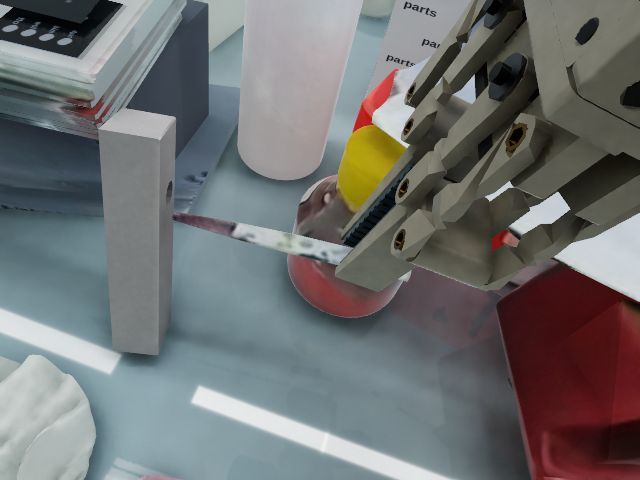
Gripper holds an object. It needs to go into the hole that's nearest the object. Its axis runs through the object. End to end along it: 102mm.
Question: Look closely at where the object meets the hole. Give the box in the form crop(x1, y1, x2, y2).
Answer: crop(140, 140, 250, 250)
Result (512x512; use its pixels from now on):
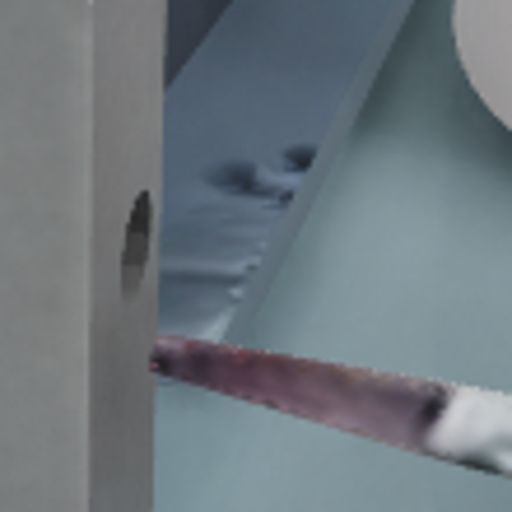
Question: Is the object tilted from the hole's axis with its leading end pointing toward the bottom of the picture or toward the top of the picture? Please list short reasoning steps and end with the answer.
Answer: Leading end at [157, 352]
20 mm back along its center line: [377, 405]
If it were straight, that would be at [383, 386]
The difference has a component of 19.4 px toward the bottom of the picture
At about 11.09 px/mm, that's 19.4 / 11.09 = 1.7 mm
Its rear end leans asin(1.7 / 20) = 5° that way, so its leading end points toward the top of the picture
=> Up
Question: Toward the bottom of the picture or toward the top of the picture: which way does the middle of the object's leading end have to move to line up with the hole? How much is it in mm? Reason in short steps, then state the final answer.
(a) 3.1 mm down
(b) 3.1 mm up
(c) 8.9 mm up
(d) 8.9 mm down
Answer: Leading end at [157, 352], hole at [136, 249]
Gap along the axis ≈ 3.5 mm
Pushed straight in, it lands at [116, 346]
Its miss has a component of 99.6 px toward the bottom of the picture
Scale that way ≈ 11.16 px/mm
Offset = 99.6 / 11.16 = 8.9 mm
=> c
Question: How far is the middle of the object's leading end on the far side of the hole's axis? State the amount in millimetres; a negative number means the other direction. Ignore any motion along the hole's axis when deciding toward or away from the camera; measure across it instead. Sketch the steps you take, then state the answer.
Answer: Leading end at [157, 352], hole at [136, 249]
Gap along the axis ≈ 3.5 mm
Pushed straight in, it lands at [116, 346]
Its miss has a component of 6.0 px to the near side
Scale that way ≈ 2.37 px/mm
Offset = 6.0 / 2.37 = 2.5 mm
=> -2.5
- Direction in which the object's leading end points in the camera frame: [-0.97, -0.23, -0.05]
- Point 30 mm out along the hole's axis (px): [470, 300]
